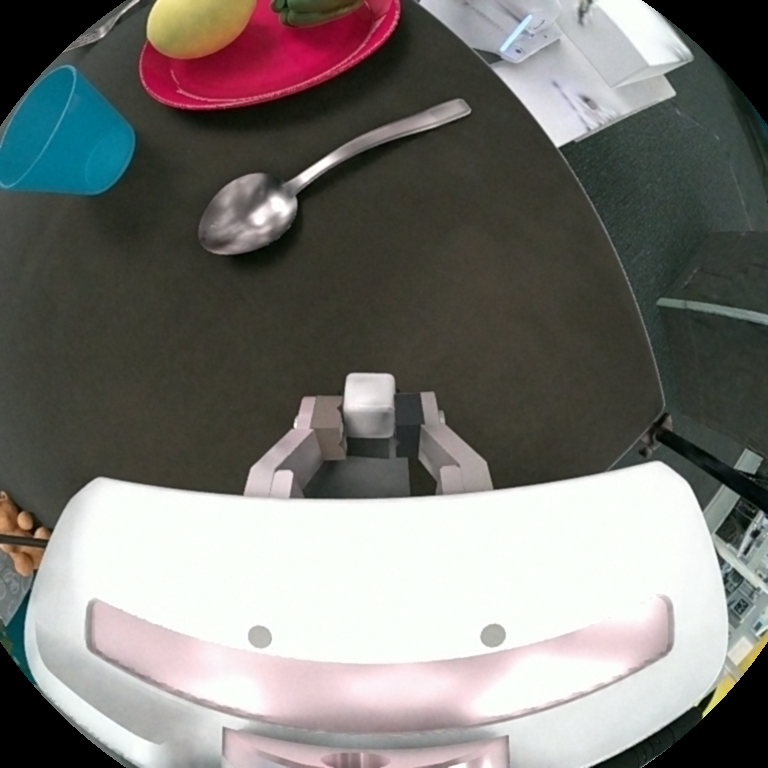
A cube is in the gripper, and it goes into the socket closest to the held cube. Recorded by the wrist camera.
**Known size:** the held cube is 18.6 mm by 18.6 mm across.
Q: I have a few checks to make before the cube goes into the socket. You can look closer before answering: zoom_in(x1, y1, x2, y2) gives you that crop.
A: zoom_in(280, 380, 400, 500)
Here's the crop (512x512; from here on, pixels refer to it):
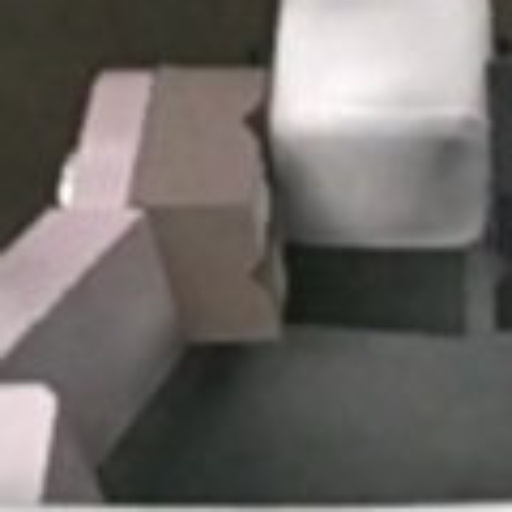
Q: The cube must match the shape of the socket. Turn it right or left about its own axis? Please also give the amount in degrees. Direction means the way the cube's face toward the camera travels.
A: Right, 0.2 deg
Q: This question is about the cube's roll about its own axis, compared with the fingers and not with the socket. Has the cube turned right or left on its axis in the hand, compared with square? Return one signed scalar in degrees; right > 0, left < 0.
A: -0.4
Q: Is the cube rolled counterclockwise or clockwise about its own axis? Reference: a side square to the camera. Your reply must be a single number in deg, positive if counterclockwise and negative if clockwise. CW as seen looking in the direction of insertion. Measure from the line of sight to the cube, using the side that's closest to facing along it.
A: -0.6
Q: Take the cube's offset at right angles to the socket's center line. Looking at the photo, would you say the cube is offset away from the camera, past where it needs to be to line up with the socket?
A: No
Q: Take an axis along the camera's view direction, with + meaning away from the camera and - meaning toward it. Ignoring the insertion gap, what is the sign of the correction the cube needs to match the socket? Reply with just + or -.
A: +
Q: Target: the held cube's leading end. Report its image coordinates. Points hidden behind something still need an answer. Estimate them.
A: (383, 174)
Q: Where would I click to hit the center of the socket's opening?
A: (372, 230)
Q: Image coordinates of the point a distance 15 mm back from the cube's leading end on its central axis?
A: (384, 66)
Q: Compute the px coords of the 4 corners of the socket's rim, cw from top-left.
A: (264, 127), (482, 149), (489, 339), (248, 319)
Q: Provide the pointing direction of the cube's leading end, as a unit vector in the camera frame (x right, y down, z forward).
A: [-0.04, 0.71, 0.71]
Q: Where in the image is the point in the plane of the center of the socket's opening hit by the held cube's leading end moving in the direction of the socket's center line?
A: (366, 242)
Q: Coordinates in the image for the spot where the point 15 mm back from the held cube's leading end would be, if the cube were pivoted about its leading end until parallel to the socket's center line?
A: (408, 72)
